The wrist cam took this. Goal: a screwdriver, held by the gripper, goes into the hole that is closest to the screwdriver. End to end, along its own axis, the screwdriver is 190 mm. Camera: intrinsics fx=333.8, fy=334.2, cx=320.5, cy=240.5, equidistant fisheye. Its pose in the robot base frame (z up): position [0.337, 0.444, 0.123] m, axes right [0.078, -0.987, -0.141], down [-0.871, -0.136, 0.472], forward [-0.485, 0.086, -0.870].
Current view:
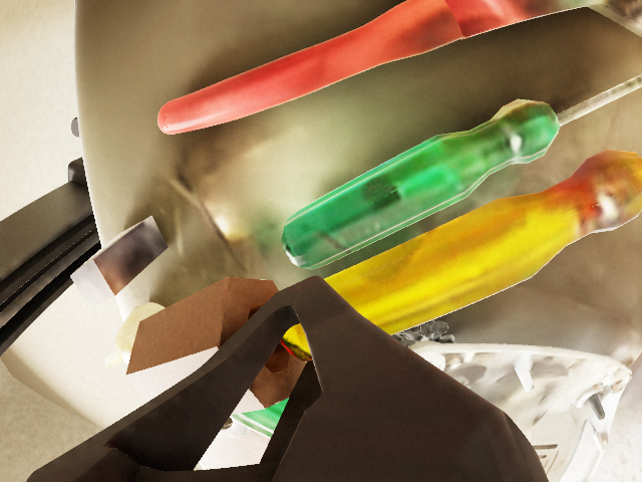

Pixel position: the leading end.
(286, 333)
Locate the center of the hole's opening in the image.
(269, 337)
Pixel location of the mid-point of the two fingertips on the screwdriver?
(318, 315)
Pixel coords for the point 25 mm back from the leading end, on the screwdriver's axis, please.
(360, 306)
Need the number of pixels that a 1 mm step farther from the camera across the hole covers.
2.0
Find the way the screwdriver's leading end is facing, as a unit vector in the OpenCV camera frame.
[-0.84, 0.40, 0.37]
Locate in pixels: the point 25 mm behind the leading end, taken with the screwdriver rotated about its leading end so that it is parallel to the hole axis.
(360, 305)
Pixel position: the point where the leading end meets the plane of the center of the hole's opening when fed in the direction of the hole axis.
(281, 335)
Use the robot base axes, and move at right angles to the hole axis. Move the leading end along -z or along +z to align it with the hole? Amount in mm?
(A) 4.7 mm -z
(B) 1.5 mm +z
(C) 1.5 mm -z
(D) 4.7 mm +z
D
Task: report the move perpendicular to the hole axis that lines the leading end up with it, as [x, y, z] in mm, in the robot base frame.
[3.1, 2.3, 4.7]
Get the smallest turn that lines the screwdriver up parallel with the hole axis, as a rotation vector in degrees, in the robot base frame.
[1, 0, 0]
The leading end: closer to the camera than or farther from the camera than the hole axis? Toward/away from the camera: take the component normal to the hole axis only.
Farther
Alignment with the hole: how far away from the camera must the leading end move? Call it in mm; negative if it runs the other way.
-6.1
